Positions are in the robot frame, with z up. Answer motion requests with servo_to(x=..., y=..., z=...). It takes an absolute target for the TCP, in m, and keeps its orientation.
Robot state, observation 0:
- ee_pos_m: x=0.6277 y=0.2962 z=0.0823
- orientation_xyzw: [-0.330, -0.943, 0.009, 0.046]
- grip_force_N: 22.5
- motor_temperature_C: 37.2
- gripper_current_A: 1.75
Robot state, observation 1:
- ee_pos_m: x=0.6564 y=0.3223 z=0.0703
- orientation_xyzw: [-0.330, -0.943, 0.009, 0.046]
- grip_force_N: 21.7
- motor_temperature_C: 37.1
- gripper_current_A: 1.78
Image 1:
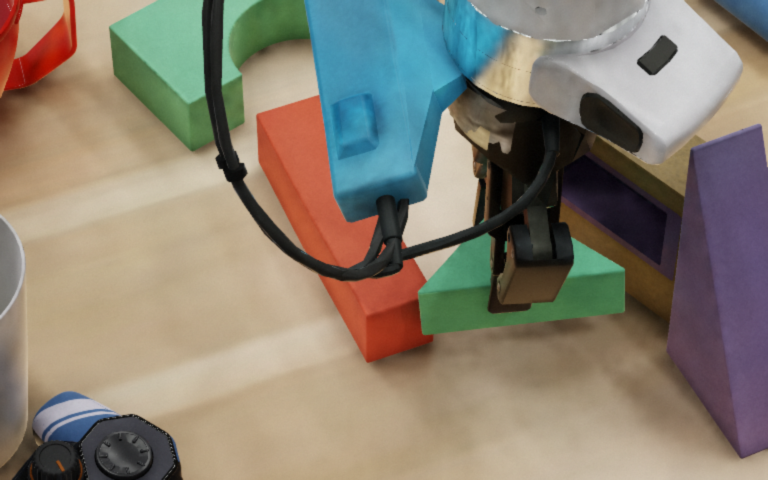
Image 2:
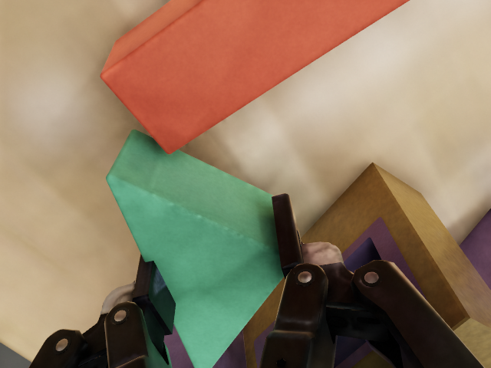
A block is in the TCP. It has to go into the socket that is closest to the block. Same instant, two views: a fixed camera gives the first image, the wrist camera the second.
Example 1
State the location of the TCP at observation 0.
x=0.6277 y=0.2962 z=0.0823

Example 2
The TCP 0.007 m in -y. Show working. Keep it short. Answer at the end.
Now at x=0.6564 y=0.3223 z=0.0703
Move by x=0.0000 y=-0.0070 z=0.0000
x: 0.6564 + 0.0000 = 0.6564
y: 0.3223 - 0.0070 = 0.3153
z: 0.0703 + 0.0000 = 0.0703
So: servo_to(x=0.6564, y=0.3153, z=0.0703)
